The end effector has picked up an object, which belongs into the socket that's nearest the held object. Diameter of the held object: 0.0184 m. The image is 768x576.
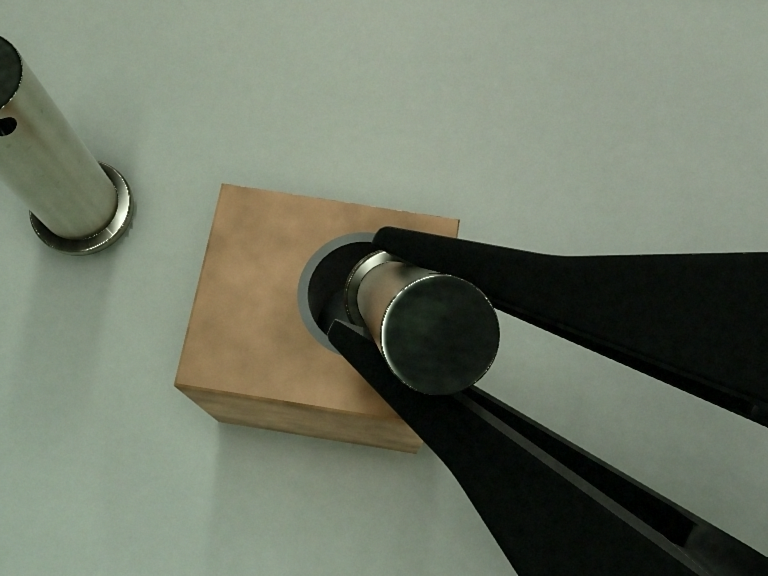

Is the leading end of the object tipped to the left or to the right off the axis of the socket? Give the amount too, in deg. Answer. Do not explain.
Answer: 4° left

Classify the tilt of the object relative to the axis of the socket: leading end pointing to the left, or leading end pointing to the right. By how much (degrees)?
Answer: 4° left

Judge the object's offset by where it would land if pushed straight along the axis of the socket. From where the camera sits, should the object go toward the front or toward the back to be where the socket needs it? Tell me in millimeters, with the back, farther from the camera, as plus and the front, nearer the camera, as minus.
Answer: +1 mm

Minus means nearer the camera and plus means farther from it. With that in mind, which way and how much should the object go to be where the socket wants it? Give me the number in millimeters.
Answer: +1 mm

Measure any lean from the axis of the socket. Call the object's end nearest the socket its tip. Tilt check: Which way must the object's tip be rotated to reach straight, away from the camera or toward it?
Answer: The tip must be rotated 21° toward the camera.

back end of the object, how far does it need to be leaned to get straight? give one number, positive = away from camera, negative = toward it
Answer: +21°
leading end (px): [392, 297]
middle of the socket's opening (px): [363, 294]
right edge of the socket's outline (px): [419, 296]
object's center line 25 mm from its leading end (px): [405, 308]
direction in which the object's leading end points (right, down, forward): [-0.07, -0.06, 1.00]
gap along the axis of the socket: 4 mm
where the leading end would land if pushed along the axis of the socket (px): [391, 302]
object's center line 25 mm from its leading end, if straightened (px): [396, 251]
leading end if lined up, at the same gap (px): [363, 288]
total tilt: 21°
